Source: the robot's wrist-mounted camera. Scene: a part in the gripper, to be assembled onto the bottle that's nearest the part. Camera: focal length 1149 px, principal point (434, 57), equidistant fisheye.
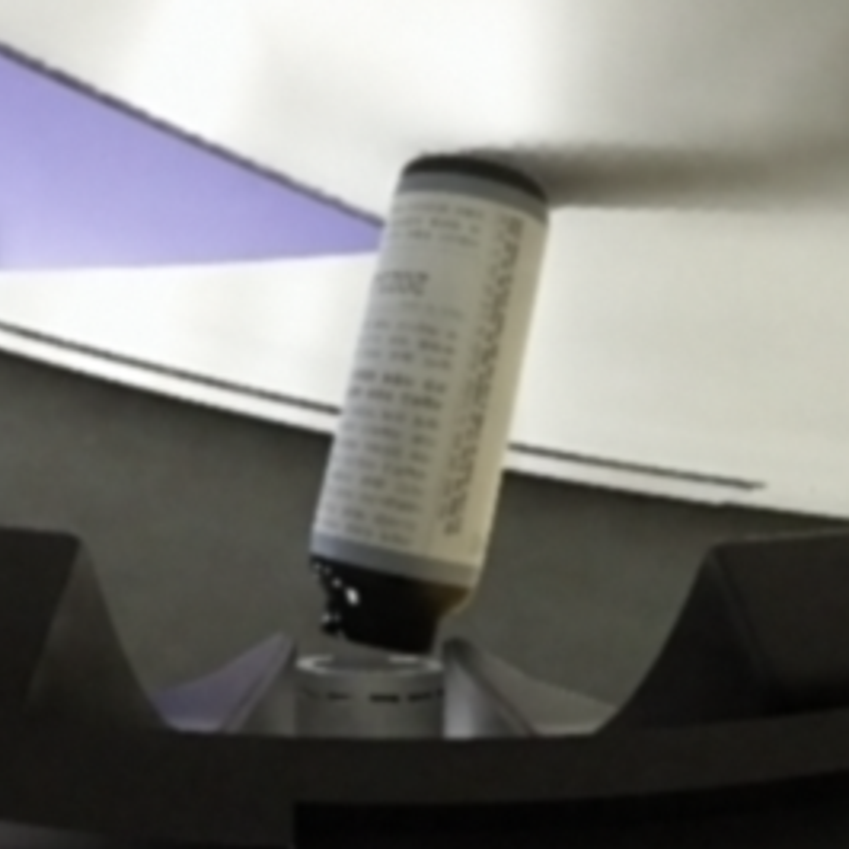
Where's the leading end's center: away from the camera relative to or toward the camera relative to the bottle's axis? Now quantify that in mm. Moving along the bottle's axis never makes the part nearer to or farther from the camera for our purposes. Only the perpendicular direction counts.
Can't tell exactly from this view: probably between 6 mm toward and 13 mm away. A closer look or another angle would help.
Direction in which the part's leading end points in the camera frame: [0.01, -0.92, 0.39]
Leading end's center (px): (370, 664)
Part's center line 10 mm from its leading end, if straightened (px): (354, 730)
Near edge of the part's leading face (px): (367, 674)
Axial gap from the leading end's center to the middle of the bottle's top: 4 mm
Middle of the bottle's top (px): (376, 641)
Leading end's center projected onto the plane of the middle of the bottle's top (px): (375, 641)
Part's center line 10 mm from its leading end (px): (369, 732)
